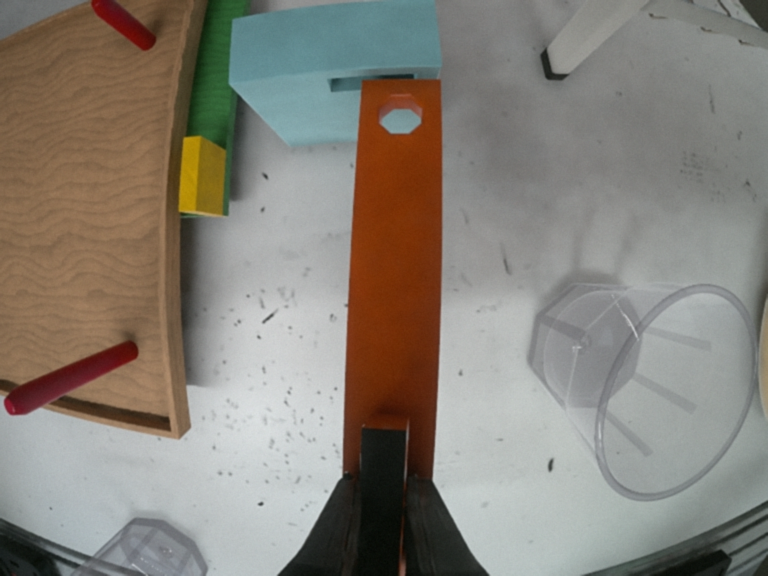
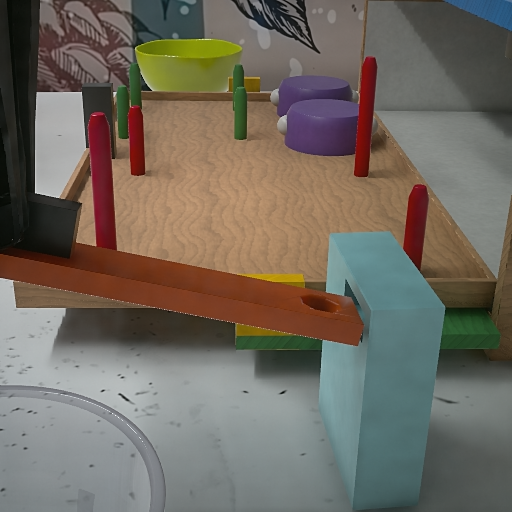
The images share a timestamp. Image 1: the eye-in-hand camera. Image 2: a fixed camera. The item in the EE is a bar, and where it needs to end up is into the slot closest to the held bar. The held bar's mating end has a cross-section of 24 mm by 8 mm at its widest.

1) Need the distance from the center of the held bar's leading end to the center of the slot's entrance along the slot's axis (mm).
1.8
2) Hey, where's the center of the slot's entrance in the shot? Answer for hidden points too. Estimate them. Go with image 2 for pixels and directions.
(353, 309)
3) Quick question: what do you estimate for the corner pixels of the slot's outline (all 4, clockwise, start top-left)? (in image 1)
(326, 79), (417, 73), (414, 87), (331, 92)
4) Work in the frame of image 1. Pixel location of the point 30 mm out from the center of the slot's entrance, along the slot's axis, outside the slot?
(377, 173)
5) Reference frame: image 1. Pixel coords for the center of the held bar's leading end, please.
(401, 85)
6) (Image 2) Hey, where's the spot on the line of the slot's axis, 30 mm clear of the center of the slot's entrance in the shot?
(268, 313)
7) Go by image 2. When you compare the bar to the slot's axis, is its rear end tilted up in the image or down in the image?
up
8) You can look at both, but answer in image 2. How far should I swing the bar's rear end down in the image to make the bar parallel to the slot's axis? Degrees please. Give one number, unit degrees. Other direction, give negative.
13.3
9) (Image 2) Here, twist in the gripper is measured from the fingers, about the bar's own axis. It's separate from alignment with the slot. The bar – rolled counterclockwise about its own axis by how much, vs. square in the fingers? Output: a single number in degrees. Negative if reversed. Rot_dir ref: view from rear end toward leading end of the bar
6.0
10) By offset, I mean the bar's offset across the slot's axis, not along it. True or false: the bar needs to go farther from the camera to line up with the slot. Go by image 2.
True
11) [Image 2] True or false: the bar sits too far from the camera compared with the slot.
False
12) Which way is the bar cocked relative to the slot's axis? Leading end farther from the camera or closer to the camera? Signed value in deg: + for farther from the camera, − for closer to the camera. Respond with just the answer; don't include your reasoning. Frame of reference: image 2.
1.4
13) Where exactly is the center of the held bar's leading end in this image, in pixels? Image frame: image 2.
(354, 321)
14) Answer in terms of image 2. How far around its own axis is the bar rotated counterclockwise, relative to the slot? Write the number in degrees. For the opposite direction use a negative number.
5.4
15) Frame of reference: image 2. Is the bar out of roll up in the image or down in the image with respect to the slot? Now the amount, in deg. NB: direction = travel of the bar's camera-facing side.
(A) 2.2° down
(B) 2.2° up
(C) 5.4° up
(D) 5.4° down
C
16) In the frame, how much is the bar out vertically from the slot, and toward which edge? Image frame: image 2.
3.9 mm, toward the bottom edge
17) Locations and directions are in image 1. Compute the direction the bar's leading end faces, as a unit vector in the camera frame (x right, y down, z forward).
[0.04, -0.99, 0.11]
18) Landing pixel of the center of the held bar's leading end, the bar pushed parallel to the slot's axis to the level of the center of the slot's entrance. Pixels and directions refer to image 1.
(401, 80)
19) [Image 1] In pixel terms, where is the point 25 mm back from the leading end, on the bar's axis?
(399, 156)
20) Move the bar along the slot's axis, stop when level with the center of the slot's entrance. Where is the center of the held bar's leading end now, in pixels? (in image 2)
(360, 320)
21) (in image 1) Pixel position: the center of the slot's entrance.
(372, 82)
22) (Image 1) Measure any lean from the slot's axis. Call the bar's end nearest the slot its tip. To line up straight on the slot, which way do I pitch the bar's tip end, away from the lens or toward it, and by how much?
Toward the lens, 12.5°
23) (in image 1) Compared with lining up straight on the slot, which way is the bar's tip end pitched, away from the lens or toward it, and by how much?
Away from the lens, 12.5°
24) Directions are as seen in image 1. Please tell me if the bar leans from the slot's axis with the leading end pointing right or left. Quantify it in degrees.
4.9° right
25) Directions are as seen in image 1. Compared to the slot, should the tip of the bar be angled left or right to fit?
Left.
